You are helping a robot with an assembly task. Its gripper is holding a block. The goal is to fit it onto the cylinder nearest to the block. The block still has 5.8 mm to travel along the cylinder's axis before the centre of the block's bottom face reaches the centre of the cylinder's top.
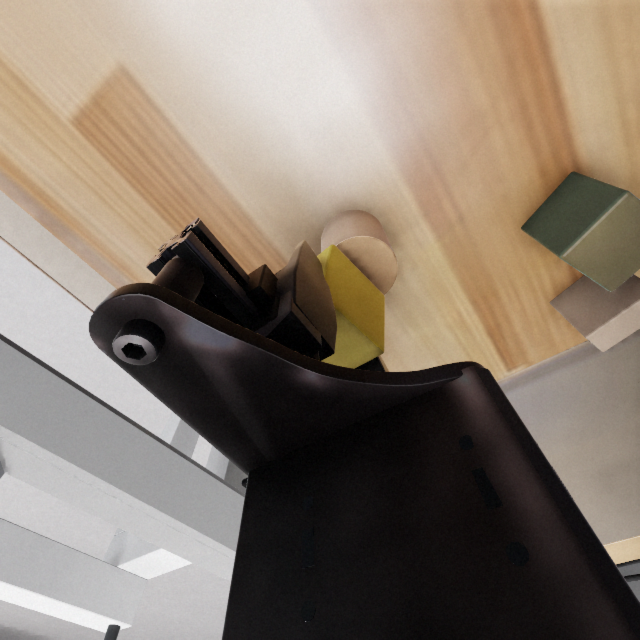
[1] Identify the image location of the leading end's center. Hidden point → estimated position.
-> (329, 292)
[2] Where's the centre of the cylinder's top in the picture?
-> (360, 272)
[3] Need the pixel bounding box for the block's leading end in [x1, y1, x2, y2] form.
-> [275, 241, 386, 333]
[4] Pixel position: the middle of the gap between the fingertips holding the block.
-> (318, 312)
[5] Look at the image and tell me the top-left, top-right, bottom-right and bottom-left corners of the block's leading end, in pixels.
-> (275, 288), (333, 241), (386, 295), (326, 333)
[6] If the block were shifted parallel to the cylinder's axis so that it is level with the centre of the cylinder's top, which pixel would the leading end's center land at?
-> (329, 284)
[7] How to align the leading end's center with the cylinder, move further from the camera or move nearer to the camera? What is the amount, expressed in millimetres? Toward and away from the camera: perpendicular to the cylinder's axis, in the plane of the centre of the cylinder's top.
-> nearer, 3 mm
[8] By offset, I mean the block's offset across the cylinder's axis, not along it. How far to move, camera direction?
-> 3 mm toward the camera.
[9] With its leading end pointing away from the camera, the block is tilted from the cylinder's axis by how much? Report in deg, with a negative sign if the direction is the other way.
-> -4.3
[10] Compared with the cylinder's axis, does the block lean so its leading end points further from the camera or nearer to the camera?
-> nearer
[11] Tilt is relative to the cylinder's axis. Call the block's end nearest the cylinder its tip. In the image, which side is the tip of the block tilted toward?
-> Right
